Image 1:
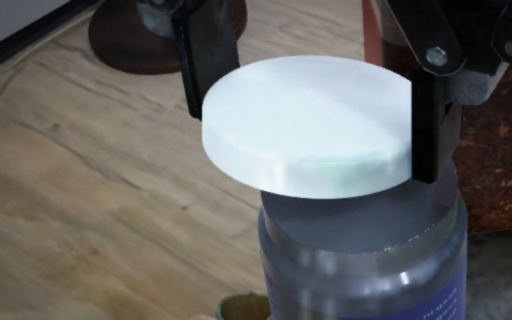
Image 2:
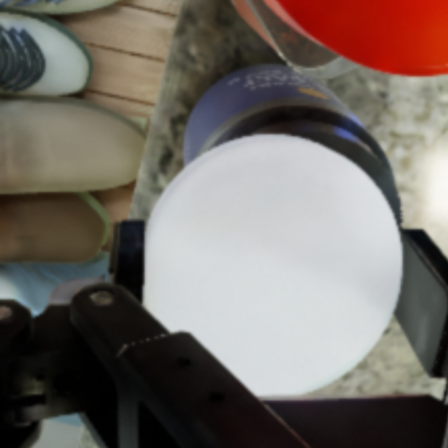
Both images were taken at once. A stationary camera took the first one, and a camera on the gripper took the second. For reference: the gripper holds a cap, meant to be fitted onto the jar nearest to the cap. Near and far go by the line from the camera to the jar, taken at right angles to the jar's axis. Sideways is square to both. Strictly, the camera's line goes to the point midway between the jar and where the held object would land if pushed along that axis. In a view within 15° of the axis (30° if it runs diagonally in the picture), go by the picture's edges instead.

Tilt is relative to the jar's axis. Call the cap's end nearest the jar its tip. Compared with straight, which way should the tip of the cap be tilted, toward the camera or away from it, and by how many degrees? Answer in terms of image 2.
Toward the camera, 12°

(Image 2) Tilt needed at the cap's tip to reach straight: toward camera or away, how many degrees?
Toward, 12°

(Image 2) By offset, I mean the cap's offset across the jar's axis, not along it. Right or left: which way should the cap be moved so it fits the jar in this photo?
right

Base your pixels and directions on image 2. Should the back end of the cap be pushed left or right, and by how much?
Left, 6°

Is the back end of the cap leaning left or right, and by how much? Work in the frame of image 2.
Right, 6°
